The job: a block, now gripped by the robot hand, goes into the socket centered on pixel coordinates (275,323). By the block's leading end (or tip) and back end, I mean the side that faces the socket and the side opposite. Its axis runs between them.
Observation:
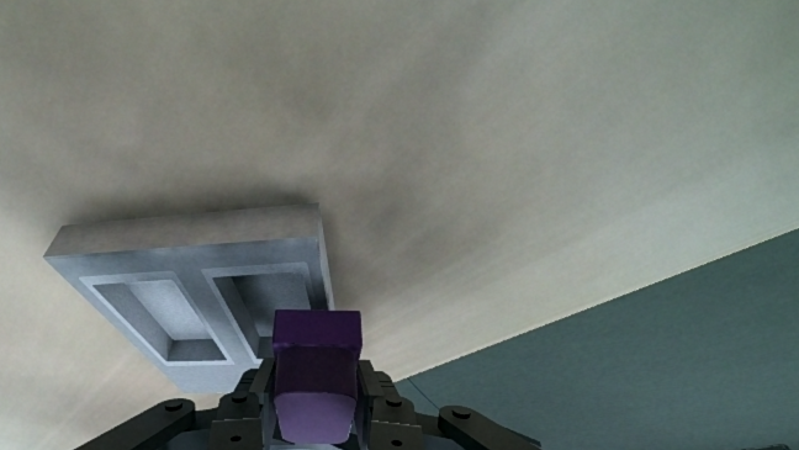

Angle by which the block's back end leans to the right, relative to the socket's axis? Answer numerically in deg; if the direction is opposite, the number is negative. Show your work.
Leading end at (316, 350)
30 mm back along its center line: (315, 417)
If it were straight, that would be at (313, 417)
The difference has a component of 1.3 px to the right
At about 2.56 px/mm, that's 1.3 / 2.56 = 0.5 mm
Its back end leans asin(0.5 / 30) = 1° that way, so its leading end points to the left
Final answer: 1

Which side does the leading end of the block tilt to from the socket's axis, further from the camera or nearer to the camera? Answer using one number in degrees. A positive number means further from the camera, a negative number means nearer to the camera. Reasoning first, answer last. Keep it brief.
If it were straight, the block would be seen about 61° from end-on
It's seen about 61° from end-on
Its back end leans 61 - 61 = 0°
Final answer: 0

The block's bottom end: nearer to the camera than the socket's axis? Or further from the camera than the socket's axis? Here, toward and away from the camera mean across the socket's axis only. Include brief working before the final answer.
Leading end at (316, 350), socket at (275, 323)
Gap along the axis ≈ 8.1 mm
Pushed straight in, it lands at (317, 334)
Its miss has a component of 7.8 px further from the camera
Scale that way ≈ 1.21 px/mm
Offset = 7.8 / 1.21 = 6.4 mm
Final answer: further

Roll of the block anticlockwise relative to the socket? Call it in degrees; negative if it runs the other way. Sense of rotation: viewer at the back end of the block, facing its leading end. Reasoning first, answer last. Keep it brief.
Across its leading end, its midline runs from (280, 349) to (352, 351)
Matched to the socket, that would run from (281, 351) to (352, 348)
So it's rolled about 8° clockwise
Final answer: -8

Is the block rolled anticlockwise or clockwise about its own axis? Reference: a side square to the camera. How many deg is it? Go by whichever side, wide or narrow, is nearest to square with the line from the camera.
0°

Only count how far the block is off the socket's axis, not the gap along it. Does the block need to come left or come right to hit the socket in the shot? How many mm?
Left, 18.9 mm

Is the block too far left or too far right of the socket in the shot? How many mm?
Right, 18.9 mm
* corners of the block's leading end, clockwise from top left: (274, 308), (360, 309), (347, 380), (284, 379)
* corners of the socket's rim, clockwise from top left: (211, 277), (301, 271), (322, 357), (256, 359)
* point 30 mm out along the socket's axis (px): (267, 388)
